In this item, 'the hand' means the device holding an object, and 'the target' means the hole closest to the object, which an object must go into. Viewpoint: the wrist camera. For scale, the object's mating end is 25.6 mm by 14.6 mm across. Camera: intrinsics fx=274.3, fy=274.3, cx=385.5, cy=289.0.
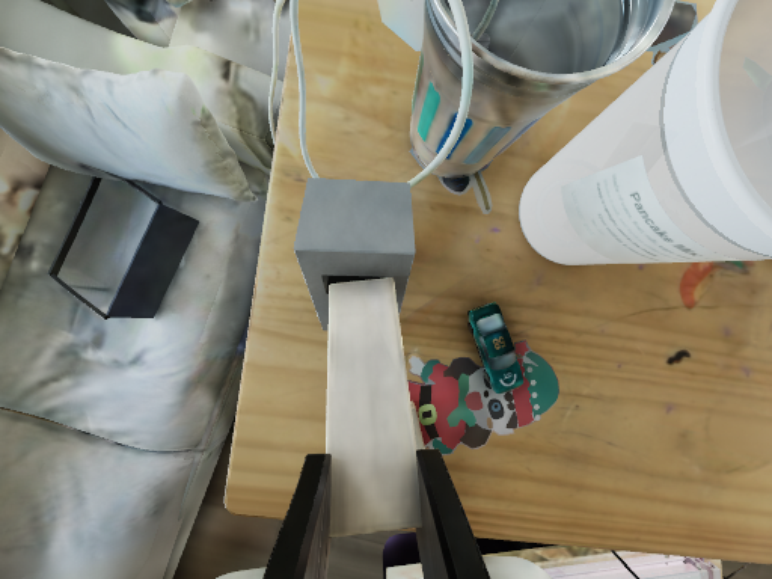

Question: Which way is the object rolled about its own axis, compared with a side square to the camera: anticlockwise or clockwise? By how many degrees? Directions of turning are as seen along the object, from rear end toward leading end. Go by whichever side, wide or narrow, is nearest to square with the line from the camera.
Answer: 5° anticlockwise

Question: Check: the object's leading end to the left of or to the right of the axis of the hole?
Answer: right

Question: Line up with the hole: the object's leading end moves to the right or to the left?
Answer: left

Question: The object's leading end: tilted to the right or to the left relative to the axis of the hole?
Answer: left

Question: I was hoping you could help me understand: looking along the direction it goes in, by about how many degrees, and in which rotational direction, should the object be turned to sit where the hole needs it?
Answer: 6° clockwise

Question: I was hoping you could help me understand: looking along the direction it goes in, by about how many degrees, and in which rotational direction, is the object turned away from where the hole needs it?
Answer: 6° counterclockwise

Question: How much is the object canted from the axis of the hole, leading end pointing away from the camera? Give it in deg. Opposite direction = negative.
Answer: 4

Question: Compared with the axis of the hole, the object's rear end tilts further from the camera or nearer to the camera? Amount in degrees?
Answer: 4° nearer

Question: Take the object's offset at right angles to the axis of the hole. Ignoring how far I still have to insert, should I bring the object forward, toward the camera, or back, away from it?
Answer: I should bring it back.

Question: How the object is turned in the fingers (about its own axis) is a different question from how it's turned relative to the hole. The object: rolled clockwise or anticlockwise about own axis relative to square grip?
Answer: anticlockwise
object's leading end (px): (363, 289)
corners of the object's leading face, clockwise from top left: (328, 283), (393, 276), (394, 295), (336, 302)
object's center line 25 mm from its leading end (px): (366, 346)
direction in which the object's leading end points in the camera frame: [-0.09, -0.83, 0.55]
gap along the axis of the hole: 4 mm
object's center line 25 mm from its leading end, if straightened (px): (361, 348)
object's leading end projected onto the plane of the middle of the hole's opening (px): (363, 282)
